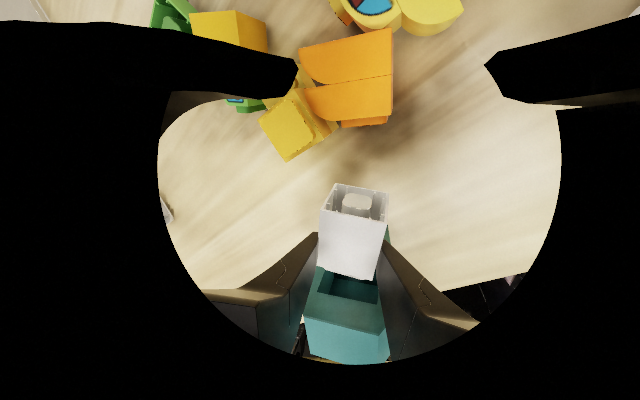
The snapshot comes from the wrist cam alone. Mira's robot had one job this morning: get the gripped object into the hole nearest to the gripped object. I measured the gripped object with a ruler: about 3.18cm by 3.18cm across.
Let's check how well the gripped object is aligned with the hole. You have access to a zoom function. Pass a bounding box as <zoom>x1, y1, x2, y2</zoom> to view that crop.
<zoom>230, 140, 430, 340</zoom>
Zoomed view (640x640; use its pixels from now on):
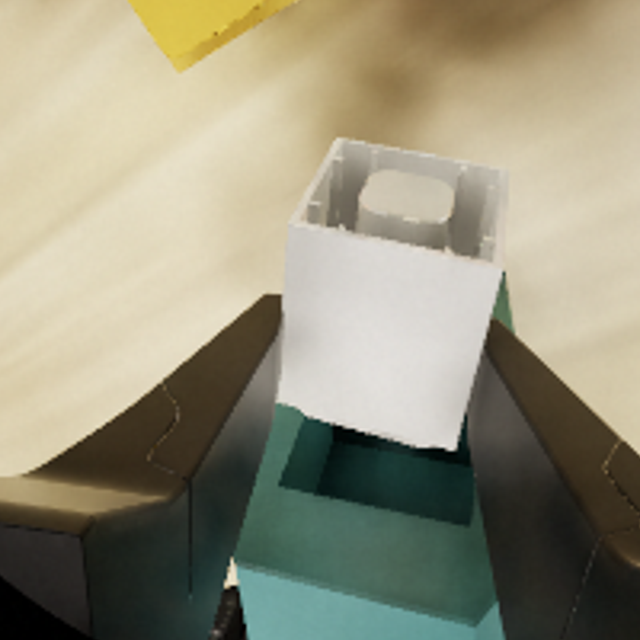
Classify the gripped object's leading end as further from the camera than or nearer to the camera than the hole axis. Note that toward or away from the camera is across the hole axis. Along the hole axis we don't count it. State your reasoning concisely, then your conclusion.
Leading end at [376, 381], hole at [388, 432]
Gap along the axis ≈ 11.3 mm
Pushed straight in, it lands at [378, 423]
Its miss has a component of 8.9 px further from the camera
Scale that way ≈ 3.8 px/mm
Offset = 8.9 / 3.8 = 2.3 mm
Final answer: Further
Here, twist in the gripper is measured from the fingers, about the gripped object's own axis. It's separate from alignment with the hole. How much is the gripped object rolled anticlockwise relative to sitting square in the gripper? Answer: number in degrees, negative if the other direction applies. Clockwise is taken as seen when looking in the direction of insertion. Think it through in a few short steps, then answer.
Across its leading end, its midline runs from [311, 364] to [444, 399]
Square in the fingers, that would run from [309, 372] to [444, 390]
So it's rolled about 10° clockwise
Final answer: -10
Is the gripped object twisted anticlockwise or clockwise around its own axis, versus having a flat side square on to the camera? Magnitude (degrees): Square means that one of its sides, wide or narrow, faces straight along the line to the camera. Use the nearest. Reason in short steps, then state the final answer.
Across its leading end, its midline runs from [311, 364] to [444, 399]
Square to the camera, that would run from [310, 367] to [444, 395]
So it's rolled about 4° clockwise
Final answer: Clockwise, 4 degrees
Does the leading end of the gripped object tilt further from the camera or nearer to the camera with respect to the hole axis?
Further
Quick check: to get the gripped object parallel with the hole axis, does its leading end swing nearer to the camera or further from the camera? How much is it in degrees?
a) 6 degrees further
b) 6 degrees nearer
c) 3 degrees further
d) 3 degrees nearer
d
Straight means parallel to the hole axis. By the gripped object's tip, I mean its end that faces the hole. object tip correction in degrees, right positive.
8
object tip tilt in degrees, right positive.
-8
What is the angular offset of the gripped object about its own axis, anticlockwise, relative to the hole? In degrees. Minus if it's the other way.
1
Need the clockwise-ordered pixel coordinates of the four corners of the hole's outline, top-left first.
[326, 361], [485, 384], [471, 527], [277, 486]
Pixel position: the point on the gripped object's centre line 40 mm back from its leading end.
[405, 209]
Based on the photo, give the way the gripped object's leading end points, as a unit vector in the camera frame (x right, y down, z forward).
[-0.05, 0.86, 0.51]
